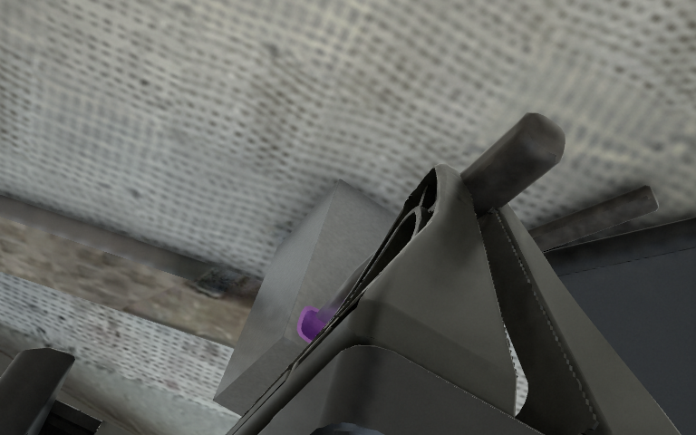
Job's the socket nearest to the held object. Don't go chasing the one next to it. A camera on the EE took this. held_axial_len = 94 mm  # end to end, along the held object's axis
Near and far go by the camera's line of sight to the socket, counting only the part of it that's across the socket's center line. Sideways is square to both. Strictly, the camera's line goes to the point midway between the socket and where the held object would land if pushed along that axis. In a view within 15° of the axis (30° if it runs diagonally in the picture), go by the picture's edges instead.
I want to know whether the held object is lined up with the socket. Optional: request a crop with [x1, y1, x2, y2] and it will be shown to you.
[250, 290, 350, 390]
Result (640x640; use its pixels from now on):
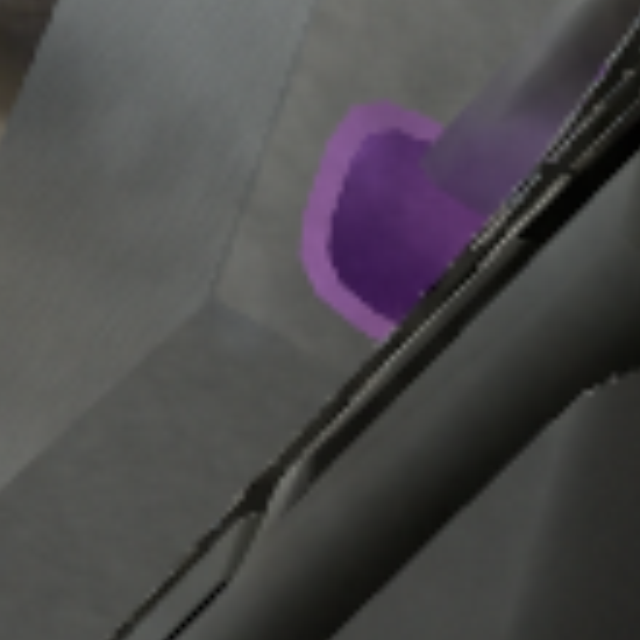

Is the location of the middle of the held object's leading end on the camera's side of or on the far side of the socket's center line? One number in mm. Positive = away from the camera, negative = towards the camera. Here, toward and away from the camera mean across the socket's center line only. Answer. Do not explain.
2.0

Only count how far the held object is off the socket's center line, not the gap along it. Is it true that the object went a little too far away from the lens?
Yes

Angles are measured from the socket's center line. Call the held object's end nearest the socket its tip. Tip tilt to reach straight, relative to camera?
11.5° toward the camera.
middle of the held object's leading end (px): (489, 193)
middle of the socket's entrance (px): (434, 244)
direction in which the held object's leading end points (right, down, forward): [-0.43, 0.46, 0.78]
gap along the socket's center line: 2.6 mm
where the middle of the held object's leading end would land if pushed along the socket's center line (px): (457, 220)
